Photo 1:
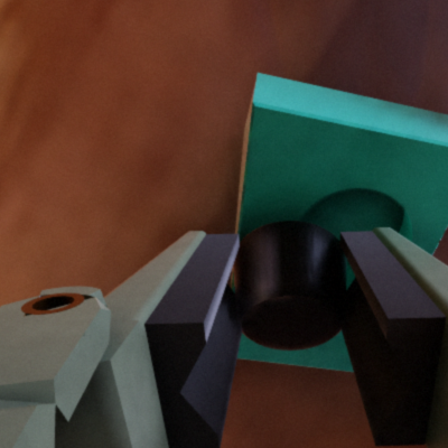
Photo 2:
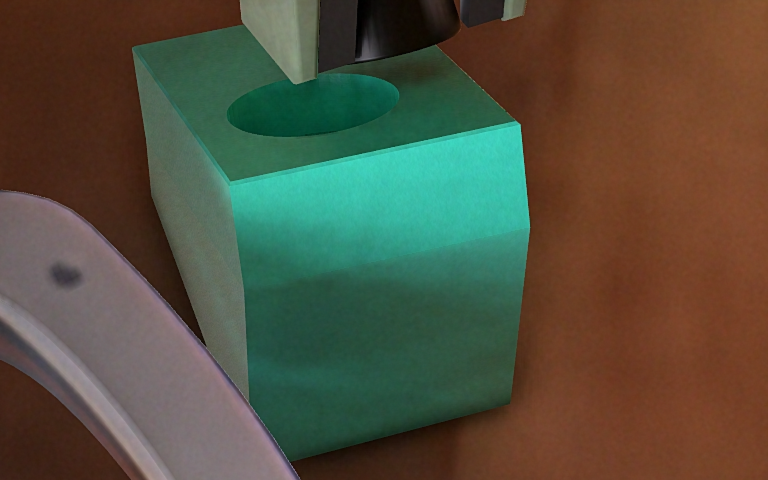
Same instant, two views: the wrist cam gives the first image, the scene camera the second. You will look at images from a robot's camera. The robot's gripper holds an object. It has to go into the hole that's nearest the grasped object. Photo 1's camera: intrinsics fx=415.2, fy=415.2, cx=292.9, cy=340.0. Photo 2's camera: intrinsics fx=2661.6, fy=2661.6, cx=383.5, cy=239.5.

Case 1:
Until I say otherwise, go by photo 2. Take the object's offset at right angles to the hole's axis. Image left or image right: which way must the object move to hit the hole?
Image left
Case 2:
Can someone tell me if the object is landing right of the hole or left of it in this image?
It's landing right of it.
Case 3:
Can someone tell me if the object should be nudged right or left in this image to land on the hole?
It should be nudged left.
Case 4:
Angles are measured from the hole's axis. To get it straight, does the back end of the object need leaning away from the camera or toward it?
Toward the camera
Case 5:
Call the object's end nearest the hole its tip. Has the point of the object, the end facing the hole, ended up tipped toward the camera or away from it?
Toward the camera
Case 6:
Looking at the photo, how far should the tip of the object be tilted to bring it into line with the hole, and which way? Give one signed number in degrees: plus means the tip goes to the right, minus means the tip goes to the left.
-6°
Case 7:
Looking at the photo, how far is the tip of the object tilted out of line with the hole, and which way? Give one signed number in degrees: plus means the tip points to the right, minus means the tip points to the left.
6°
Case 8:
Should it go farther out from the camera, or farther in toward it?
Farther in toward the camera, 7.3 mm.
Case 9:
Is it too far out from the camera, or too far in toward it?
Too far out from the camera, 7.3 mm.
